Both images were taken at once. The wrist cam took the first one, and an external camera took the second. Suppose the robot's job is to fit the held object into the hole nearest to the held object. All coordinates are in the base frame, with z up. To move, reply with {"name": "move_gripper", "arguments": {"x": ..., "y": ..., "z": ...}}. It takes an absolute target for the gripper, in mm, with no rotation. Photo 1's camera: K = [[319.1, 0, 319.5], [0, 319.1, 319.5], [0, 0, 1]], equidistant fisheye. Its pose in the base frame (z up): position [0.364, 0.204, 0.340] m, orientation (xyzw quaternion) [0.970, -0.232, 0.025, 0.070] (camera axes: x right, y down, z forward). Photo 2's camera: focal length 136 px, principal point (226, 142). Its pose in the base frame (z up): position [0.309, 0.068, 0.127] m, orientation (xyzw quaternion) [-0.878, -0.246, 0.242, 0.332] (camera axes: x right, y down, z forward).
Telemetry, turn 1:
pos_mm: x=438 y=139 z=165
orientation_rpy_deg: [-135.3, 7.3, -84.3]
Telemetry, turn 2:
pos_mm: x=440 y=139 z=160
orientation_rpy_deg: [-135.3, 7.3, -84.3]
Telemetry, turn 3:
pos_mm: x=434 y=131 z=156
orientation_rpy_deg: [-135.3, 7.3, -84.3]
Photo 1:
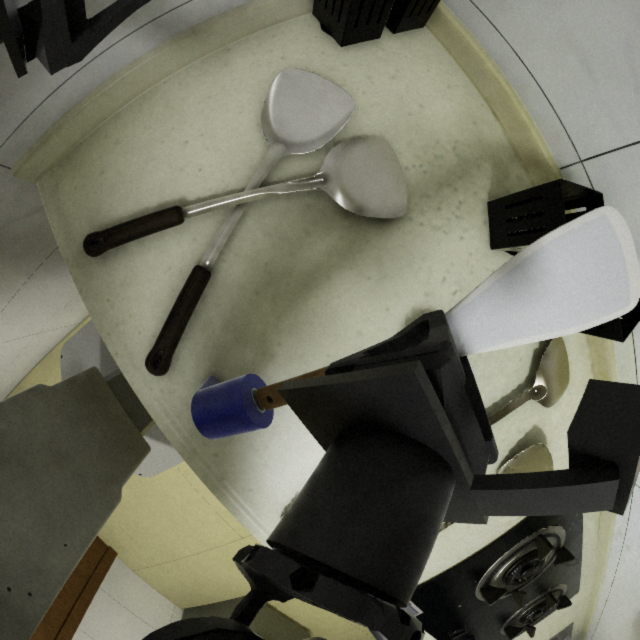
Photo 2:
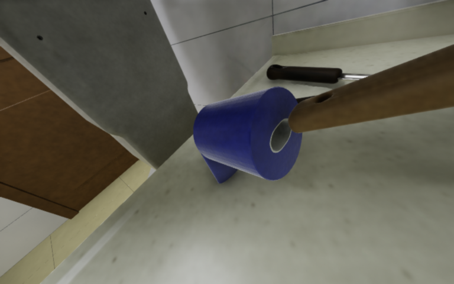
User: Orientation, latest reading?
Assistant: [-135.3, 7.3, -84.3]
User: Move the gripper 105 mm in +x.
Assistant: {"name": "move_gripper", "arguments": {"x": 539, "y": 131, "z": 156}}
